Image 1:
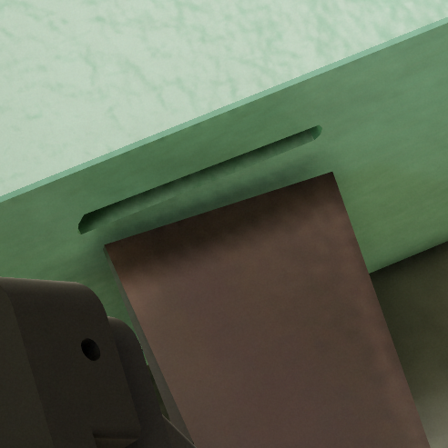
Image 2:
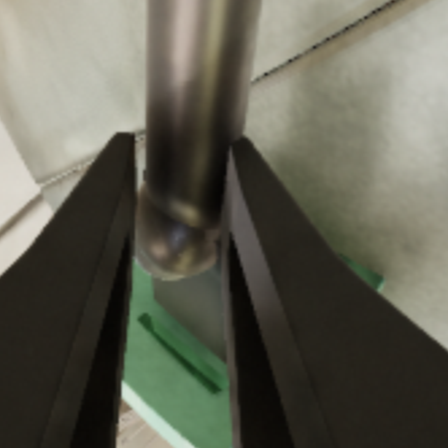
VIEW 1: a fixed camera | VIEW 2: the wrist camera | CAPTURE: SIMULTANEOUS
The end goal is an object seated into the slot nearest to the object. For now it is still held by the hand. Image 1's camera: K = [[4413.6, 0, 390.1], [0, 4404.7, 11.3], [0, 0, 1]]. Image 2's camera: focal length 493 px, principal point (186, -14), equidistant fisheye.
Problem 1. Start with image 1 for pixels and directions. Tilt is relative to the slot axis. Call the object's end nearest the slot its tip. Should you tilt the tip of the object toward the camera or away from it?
away
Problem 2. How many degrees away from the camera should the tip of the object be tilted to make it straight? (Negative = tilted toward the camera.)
2.7°
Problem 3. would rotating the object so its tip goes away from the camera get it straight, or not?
yes
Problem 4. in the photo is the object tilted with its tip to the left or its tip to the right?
right
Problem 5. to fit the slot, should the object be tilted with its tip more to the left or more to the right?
left
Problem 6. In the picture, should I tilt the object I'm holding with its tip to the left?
Yes
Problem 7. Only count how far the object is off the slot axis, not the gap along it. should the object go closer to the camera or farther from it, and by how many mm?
closer to the camera, 6.3 mm
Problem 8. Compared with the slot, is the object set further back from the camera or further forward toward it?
Further back
